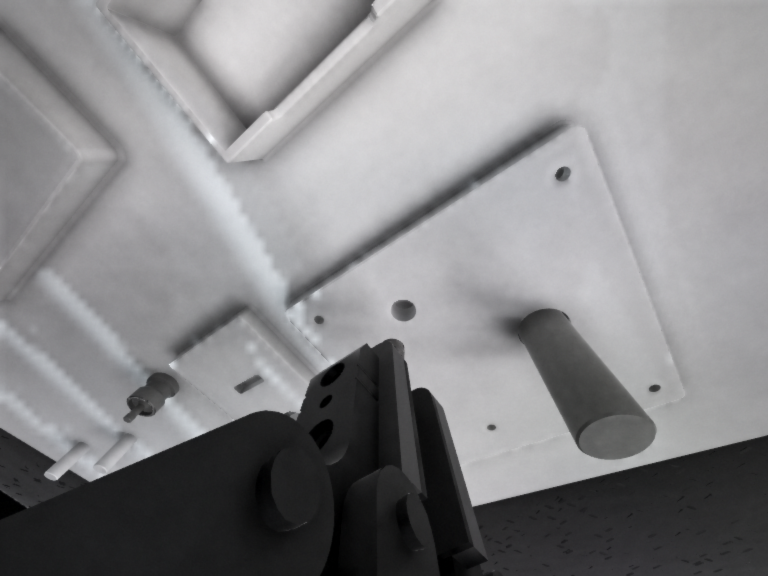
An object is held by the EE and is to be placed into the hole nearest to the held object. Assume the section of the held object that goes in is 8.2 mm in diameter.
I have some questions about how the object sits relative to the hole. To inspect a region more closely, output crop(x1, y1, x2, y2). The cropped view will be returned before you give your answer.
crop(360, 280, 460, 380)
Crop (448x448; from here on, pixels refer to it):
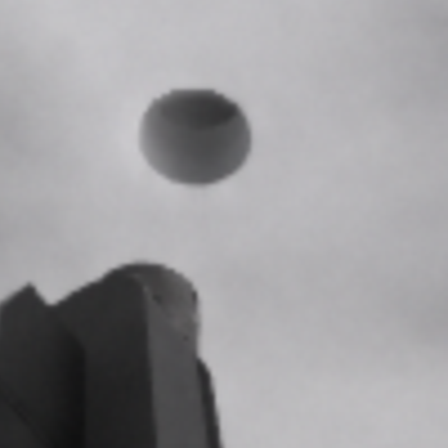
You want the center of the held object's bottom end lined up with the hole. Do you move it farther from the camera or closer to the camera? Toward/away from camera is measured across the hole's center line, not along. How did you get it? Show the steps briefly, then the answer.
Leading end at (143, 307), hole at (193, 138)
Gap along the axis ≈ 13.8 mm
Pushed straight in, it lands at (156, 200)
Its miss has a component of 66.0 px farther from the camera
Scale that way ≈ 10.39 px/mm
Offset = 66.0 / 10.39 = 6.4 mm
Final answer: Closer
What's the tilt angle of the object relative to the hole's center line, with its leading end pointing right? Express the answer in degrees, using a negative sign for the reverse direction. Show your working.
Leading end at (143, 307)
10 mm back along its center line: (135, 400)
If it were straight, that would be at (131, 404)
The difference has a component of 3.0 px right
At about 15.15 px/mm, that's 3.0 / 15.15 = 0.2 mm
Its tail end leans asin(0.2 / 10) = 1° that way, so its leading end points left
Final answer: -1
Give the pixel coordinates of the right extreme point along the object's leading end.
(200, 313)
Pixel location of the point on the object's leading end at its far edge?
(139, 353)
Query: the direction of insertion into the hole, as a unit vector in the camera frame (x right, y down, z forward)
[0.10, -0.45, 0.89]
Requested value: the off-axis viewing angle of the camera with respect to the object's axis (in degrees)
37
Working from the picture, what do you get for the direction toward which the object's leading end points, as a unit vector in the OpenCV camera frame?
[0.08, -0.42, 0.90]
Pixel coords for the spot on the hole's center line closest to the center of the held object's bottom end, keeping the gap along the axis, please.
(184, 240)
